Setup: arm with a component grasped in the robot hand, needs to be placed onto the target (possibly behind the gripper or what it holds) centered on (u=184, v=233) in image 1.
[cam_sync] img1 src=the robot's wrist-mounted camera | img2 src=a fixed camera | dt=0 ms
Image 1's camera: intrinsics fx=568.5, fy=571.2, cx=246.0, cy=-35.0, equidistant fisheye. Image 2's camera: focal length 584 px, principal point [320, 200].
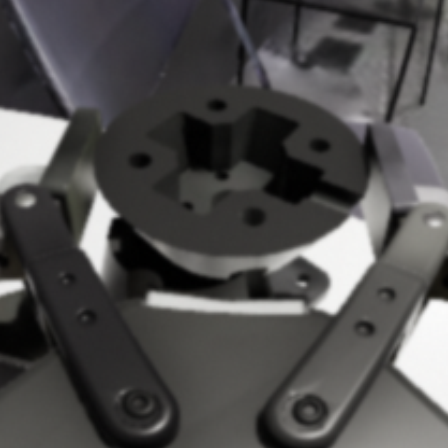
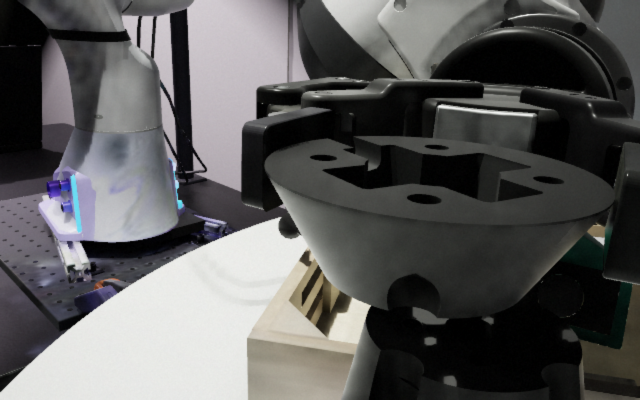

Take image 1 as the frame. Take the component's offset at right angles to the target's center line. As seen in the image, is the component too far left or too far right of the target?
Too far right
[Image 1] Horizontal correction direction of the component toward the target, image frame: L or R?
L
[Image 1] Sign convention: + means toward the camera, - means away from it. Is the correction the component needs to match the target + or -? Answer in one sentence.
The correction is -.
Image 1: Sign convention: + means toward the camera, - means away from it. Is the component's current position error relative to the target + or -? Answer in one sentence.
The error is +.
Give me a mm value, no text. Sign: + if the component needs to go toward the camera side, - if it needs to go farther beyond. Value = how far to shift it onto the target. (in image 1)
-3.6
